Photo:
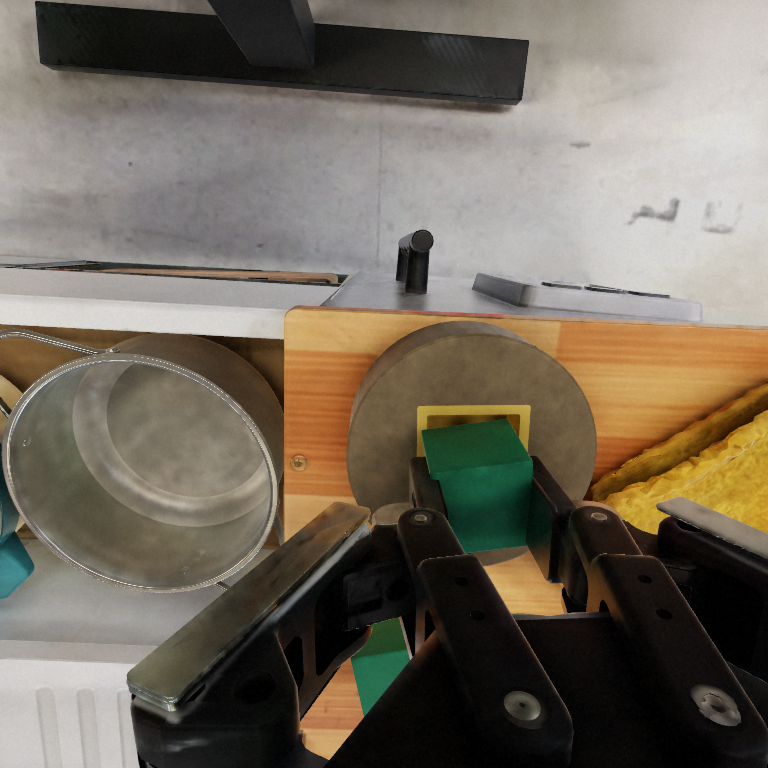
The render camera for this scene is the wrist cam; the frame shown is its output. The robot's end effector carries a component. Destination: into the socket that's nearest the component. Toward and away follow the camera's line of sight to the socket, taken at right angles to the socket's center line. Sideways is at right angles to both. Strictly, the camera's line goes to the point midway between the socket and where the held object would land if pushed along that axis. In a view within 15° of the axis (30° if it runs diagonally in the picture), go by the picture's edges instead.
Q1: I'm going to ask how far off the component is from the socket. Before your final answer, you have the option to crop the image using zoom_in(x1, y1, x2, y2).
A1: zoom_in(380, 350, 600, 570)
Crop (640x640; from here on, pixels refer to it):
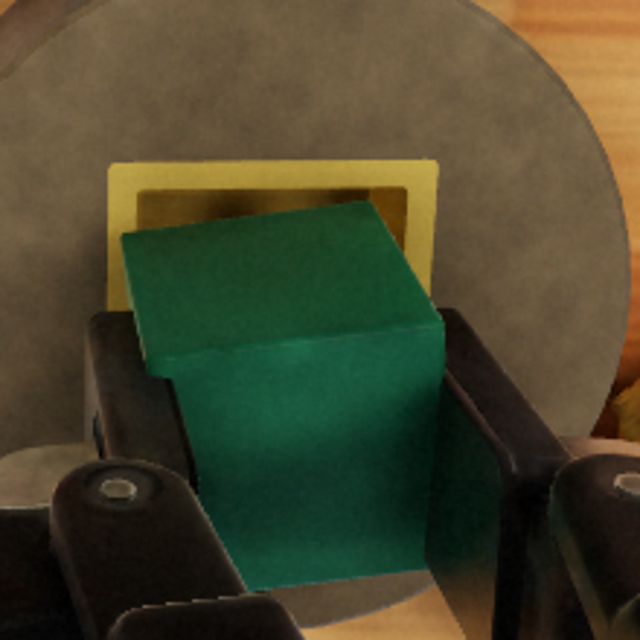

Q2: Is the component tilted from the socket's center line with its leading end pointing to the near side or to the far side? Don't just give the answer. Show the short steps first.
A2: If it were straight, the component would be seen about 25° from end-on
It's seen about 30° from end-on
Its rear end leans 30 - 25 = 5° to the far side, so its leading end points to the near side
=> near side

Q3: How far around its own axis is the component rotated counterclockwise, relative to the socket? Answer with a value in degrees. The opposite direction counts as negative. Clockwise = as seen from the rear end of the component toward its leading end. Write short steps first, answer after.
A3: Across its leading end, its midline runs from (132, 341) to (378, 309)
Matched to the socket, that would run from (131, 327) to (378, 323)
So it's rolled about 7° counterclockwise
=> 7
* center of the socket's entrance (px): (267, 315)
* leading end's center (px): (255, 325)
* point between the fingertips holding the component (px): (271, 377)
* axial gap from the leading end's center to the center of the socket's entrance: 1.7 mm
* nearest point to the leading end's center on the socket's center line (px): (270, 320)
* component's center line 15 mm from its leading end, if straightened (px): (278, 380)
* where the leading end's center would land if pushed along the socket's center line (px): (252, 319)
